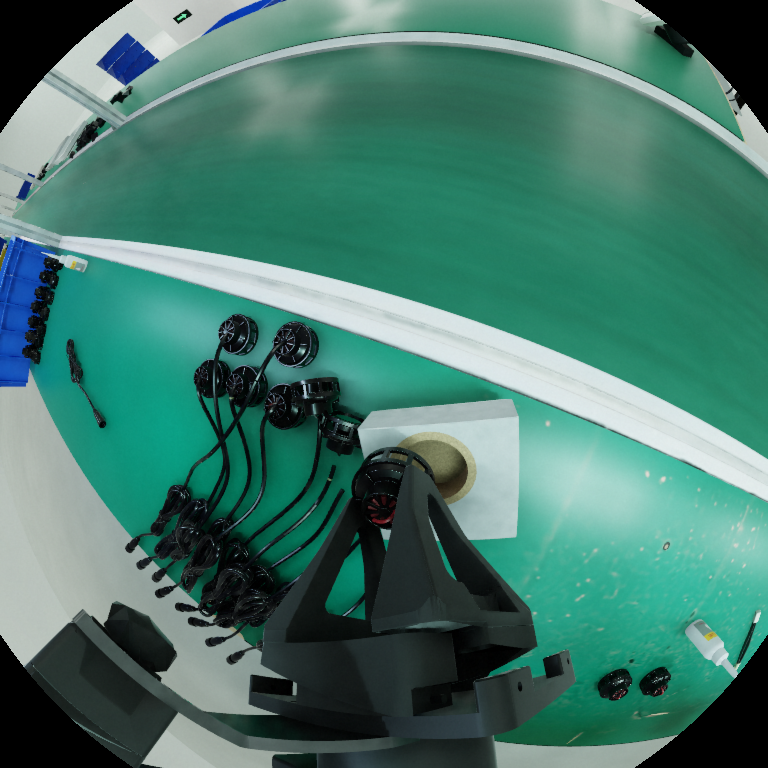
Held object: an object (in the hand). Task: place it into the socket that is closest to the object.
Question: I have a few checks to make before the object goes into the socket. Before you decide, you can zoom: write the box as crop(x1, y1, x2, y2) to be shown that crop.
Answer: crop(280, 330, 500, 550)
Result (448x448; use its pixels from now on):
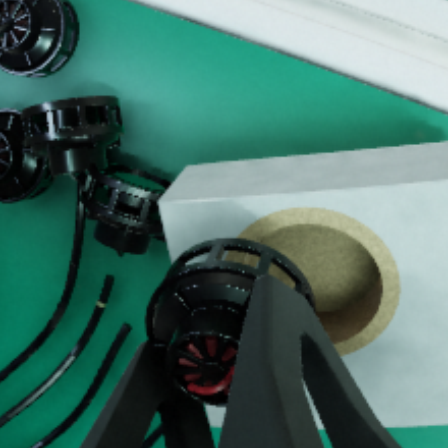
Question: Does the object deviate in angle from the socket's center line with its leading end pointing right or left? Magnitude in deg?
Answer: 1 deg left
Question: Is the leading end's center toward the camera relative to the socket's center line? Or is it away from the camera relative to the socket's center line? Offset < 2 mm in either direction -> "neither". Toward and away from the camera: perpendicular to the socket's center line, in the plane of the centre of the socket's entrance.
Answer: toward
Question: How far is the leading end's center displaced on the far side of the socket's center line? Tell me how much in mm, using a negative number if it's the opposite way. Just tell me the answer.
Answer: -3.5
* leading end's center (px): (238, 304)
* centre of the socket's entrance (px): (309, 288)
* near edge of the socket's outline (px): (330, 227)
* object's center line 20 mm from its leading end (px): (219, 354)
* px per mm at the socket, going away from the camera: 3.0
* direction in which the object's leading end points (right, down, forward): [0.24, -0.30, 0.92]
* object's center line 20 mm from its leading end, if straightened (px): (218, 352)
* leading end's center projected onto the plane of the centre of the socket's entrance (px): (256, 261)
